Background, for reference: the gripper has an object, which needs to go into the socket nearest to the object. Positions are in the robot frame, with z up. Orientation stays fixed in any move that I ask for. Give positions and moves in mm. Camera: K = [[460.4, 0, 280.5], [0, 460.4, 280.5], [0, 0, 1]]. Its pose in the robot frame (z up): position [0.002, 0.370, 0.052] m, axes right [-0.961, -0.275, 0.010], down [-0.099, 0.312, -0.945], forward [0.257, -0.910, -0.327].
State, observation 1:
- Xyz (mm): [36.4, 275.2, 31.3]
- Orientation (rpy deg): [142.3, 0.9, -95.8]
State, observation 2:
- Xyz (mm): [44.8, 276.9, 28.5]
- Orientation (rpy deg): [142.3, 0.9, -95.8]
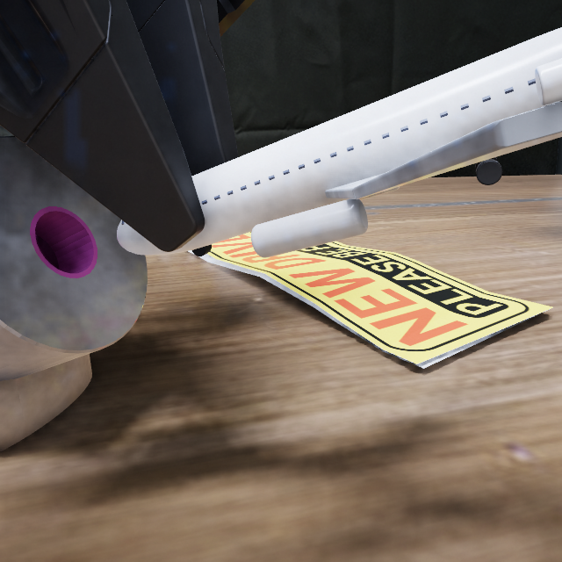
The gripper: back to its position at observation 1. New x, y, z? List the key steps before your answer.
Now at [44.8, 276.9, 28.5]
Move by [-8.4, -1.7, 2.8]
x: 44.8 - 8.4 = 36.4
y: 276.9 - 1.7 = 275.2
z: 28.5 + 2.8 = 31.3
=> [36.4, 275.2, 31.3]

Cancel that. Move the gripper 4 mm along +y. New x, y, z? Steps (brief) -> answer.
Now at [44.8, 276.9, 28.5]
Move by [0.0, 4.0, 0.0]
x: 44.8 + 0.0 = 44.8
y: 276.9 + 4.0 = 280.9
z: 28.5 + 0.0 = 28.5
=> [44.8, 280.9, 28.5]

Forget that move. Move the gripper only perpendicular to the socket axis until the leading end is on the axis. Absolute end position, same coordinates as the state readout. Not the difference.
[47.2, 274.9, 33.7]
